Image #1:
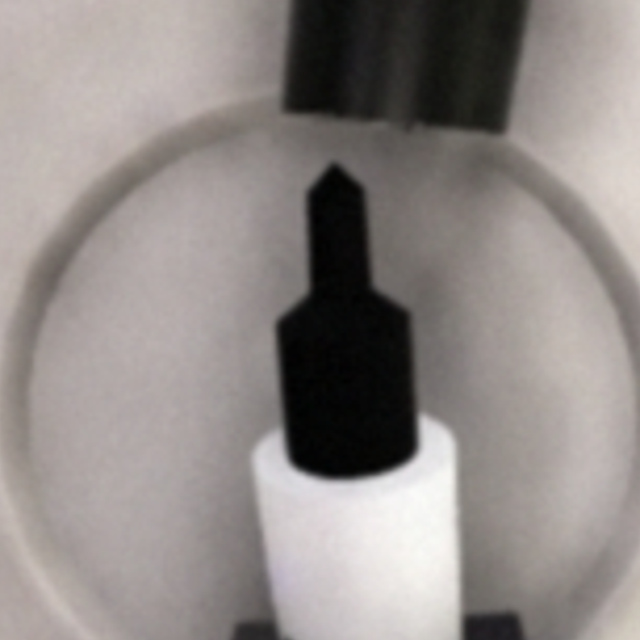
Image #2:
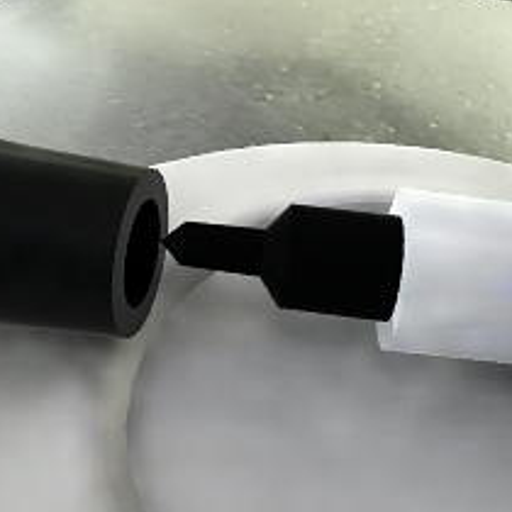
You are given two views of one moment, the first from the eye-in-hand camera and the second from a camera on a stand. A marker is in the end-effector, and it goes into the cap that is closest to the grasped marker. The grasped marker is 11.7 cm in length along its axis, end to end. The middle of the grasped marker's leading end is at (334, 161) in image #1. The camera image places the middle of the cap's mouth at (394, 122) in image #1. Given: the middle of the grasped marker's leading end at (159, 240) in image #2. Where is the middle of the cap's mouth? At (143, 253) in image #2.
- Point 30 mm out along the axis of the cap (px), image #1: (356, 508)
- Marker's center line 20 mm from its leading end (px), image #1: (352, 436)
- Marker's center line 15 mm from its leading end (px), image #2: (328, 260)
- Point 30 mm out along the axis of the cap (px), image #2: (453, 299)
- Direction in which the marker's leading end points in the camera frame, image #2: [-0.97, -0.12, -0.19]
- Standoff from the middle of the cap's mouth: 3.0 mm
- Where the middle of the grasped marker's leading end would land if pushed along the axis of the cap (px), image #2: (126, 235)
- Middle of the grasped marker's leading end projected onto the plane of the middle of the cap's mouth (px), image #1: (339, 116)
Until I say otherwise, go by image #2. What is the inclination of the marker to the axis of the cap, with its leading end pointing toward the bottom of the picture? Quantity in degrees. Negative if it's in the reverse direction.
2
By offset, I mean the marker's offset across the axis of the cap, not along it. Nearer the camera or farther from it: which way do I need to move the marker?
Farther from it.
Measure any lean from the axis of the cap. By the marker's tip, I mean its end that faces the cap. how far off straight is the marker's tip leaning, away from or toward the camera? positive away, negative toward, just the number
-9°
